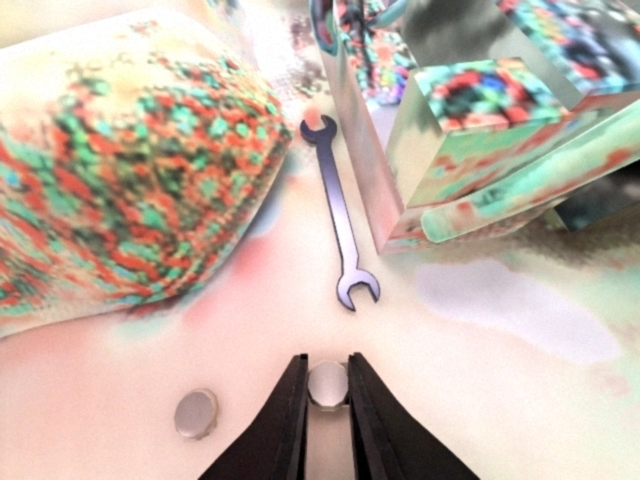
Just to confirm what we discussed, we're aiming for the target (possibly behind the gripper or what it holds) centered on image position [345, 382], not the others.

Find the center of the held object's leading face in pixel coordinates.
(328, 386)
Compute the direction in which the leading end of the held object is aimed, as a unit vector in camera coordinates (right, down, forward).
[0.01, 0.73, 0.68]
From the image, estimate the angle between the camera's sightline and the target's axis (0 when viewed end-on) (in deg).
8°
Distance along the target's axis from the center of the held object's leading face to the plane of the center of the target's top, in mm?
Hard to tell from nearly end-on: roughly 2 to 14 mm. A look from the side would help.
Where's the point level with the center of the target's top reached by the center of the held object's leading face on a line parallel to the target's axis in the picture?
(327, 384)
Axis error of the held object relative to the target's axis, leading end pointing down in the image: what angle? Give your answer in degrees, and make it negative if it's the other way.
22
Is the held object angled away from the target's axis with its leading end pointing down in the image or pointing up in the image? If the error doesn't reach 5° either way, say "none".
down
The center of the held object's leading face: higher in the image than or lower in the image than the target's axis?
lower
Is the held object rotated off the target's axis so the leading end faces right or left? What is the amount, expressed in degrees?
0°
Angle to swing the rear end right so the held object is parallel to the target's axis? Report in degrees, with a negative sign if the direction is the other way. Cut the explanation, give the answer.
0
